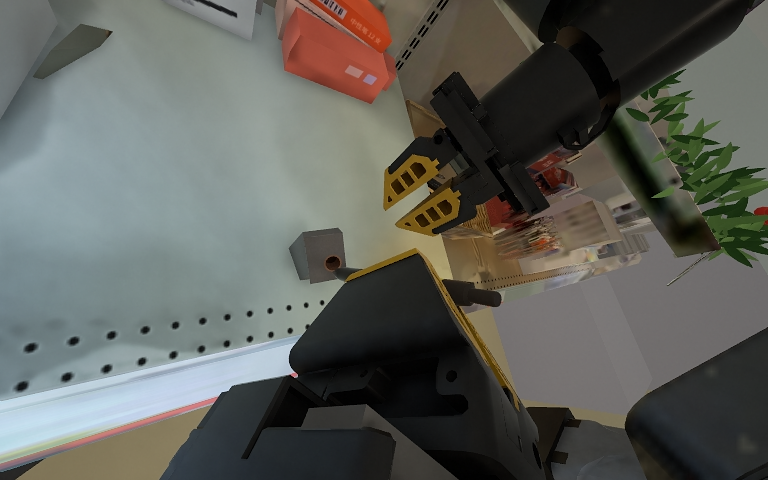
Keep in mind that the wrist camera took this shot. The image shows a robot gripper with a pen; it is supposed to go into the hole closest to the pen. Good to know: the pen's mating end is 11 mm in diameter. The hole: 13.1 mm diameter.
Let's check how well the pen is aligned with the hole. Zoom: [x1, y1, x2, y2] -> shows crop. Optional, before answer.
[280, 230, 380, 330]
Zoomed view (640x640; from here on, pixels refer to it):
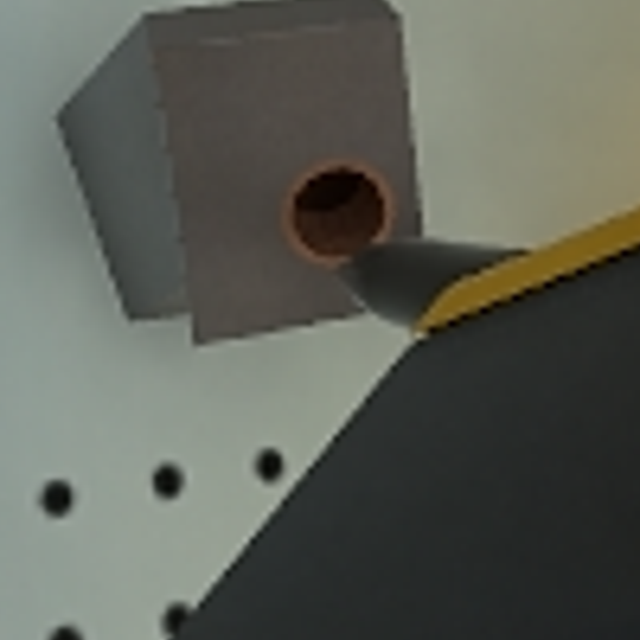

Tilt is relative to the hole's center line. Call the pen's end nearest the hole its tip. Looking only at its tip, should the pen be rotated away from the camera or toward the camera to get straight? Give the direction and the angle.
Toward the camera, 7°

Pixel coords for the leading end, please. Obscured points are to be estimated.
(346, 272)

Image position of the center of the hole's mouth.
(338, 213)

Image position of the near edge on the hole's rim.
(321, 172)

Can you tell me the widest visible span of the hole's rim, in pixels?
96

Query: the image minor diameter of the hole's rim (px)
87

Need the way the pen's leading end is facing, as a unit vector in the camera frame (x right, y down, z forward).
[-0.59, 0.04, 0.81]

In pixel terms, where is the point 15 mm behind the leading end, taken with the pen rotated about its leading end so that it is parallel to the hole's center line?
(363, 312)

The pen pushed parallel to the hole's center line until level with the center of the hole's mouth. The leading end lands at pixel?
(328, 228)
